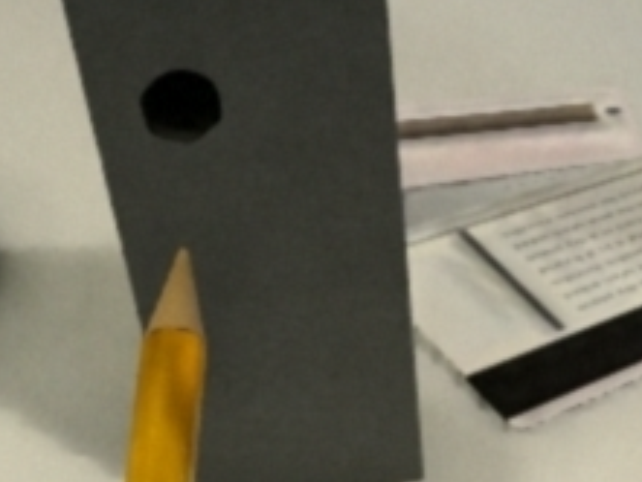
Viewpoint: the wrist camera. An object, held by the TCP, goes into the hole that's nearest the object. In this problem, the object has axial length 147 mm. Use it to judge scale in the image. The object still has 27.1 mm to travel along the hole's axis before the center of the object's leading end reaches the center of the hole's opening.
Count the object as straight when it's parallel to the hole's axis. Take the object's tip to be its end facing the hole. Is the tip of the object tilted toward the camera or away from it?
toward

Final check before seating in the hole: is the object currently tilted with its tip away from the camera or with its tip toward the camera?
It is tilted with its tip 13° toward the camera.

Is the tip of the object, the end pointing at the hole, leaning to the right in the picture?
Yes

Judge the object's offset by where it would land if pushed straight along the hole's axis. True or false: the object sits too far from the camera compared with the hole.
True
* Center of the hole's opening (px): (181, 107)
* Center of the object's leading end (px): (184, 249)
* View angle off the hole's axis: 31°
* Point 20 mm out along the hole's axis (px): (186, 199)
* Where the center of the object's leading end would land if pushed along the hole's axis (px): (177, 121)
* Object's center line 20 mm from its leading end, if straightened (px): (190, 361)
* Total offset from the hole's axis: 1.9 mm
